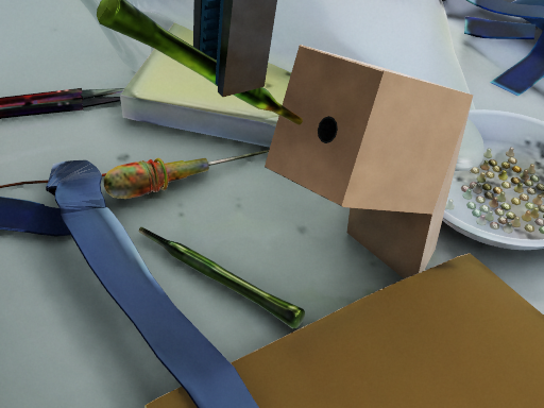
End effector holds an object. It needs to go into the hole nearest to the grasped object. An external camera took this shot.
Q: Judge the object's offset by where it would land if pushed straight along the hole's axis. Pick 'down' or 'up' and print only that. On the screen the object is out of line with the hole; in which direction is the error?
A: up

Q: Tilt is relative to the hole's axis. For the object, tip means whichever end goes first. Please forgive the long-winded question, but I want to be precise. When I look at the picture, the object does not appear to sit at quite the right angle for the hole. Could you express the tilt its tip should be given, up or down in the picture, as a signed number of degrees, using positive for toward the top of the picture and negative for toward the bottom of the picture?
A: +13°

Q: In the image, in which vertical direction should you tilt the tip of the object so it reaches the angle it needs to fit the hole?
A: Up

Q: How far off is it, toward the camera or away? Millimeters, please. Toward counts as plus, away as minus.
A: -2.4 mm

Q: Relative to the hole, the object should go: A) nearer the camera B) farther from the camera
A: A

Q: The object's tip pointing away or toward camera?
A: away

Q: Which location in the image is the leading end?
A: (299, 121)

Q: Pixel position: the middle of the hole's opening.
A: (327, 129)

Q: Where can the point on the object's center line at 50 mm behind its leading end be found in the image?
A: (218, 73)

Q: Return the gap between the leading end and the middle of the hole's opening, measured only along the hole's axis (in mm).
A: 14.2 mm

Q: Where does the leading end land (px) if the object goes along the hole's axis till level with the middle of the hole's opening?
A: (323, 125)

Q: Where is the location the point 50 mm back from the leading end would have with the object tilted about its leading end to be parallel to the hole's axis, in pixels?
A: (199, 103)
